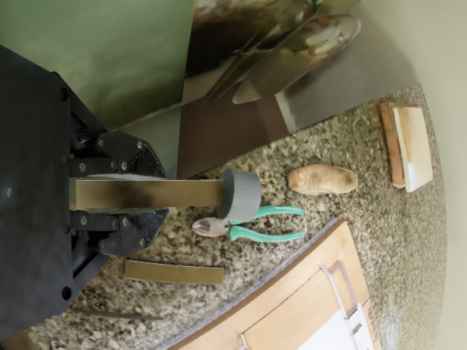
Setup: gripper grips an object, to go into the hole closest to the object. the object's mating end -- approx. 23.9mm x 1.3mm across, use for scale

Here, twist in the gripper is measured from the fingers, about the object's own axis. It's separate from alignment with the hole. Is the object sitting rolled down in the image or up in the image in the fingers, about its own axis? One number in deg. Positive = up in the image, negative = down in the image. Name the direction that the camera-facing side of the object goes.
-1
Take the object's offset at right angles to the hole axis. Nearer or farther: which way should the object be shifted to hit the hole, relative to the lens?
Farther
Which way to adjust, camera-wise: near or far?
Far.
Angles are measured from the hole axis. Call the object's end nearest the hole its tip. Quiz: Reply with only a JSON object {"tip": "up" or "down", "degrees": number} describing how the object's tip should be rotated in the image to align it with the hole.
{"tip": "down", "degrees": 9}
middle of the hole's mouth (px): [224, 193]
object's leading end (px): [223, 192]
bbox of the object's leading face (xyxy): [222, 180, 223, 204]
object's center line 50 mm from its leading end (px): [170, 193]
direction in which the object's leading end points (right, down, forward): [0.93, 0.00, 0.37]
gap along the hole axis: 5.5 mm
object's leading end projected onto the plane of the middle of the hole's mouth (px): [228, 193]
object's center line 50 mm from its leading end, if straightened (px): [170, 184]
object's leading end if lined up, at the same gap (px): [218, 192]
